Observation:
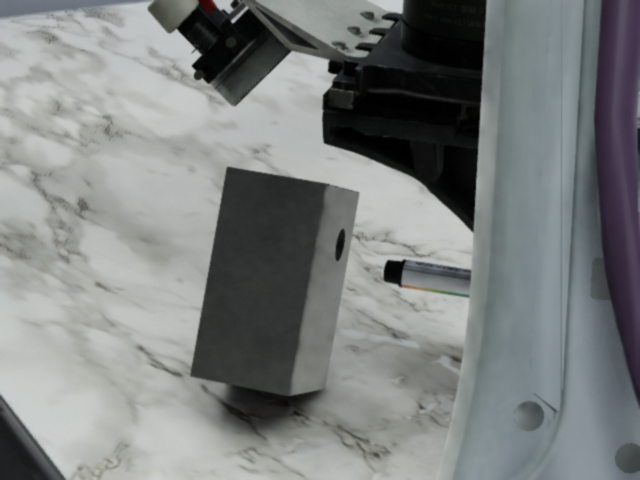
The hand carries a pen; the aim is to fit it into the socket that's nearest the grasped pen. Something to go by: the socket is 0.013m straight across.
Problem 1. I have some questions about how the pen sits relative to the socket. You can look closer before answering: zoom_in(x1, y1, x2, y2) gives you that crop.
zoom_in(300, 180, 490, 370)
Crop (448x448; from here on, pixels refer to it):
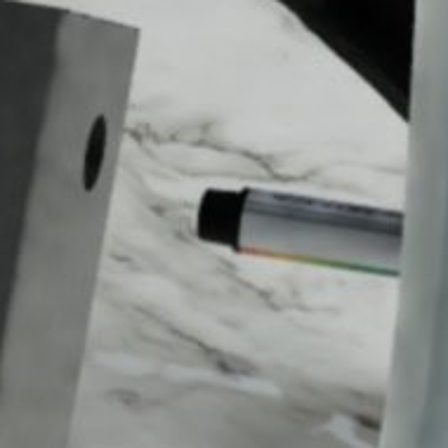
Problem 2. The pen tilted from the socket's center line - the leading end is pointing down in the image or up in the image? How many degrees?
1 deg down
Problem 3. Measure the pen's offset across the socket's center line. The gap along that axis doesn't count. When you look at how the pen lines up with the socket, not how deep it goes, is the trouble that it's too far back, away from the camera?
Yes
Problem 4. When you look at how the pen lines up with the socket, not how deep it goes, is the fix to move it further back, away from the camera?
No
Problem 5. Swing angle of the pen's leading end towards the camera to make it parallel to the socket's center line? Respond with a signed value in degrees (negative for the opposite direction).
0
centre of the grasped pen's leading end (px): (202, 214)
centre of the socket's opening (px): (94, 153)
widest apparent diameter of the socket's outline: 78 px
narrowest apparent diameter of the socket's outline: 18 px
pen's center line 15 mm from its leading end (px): (291, 228)
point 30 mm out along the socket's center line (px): (270, 184)
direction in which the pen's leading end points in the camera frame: [-0.96, -0.15, 0.25]
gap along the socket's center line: 1.92 cm
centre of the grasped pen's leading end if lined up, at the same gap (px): (206, 173)
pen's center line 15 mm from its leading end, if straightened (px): (290, 230)
